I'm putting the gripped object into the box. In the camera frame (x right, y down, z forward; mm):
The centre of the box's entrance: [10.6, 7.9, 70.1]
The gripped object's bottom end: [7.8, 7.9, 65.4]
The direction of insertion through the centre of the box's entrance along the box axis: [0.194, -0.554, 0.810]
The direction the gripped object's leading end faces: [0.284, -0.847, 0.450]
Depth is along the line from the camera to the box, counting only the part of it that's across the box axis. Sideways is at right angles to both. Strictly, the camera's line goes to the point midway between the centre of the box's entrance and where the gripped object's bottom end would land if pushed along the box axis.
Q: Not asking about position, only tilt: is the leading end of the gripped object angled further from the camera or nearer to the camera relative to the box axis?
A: Nearer

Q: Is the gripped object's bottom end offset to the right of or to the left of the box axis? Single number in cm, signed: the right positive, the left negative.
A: -0.20

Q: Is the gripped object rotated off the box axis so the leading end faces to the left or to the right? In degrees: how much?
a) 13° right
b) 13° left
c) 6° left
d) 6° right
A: d

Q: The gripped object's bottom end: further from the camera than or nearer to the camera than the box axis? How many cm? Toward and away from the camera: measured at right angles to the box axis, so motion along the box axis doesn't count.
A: Nearer, 0.27 cm
